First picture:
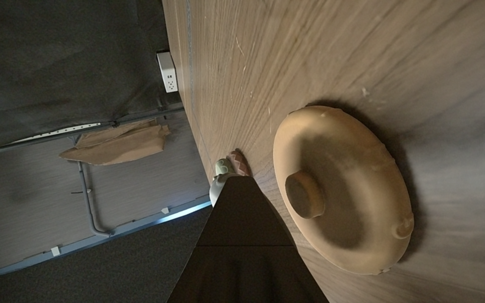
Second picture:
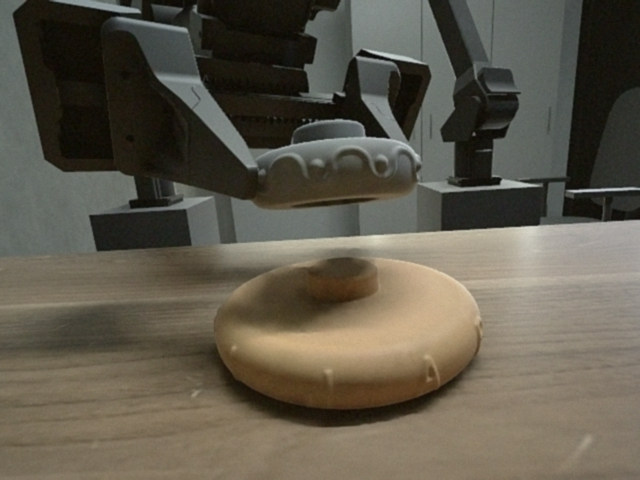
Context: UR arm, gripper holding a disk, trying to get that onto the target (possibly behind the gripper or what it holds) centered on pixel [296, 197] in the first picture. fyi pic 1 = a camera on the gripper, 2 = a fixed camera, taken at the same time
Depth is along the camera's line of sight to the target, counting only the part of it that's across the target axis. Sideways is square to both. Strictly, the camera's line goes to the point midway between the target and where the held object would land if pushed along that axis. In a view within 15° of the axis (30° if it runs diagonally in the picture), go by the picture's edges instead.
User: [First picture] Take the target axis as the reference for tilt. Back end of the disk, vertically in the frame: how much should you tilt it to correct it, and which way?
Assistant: 11.9°, up

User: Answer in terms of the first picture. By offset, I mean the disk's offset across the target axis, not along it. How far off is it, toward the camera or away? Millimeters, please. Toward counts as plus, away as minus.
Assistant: +1.0 mm

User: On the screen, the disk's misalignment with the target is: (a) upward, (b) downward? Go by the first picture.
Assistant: (b) downward
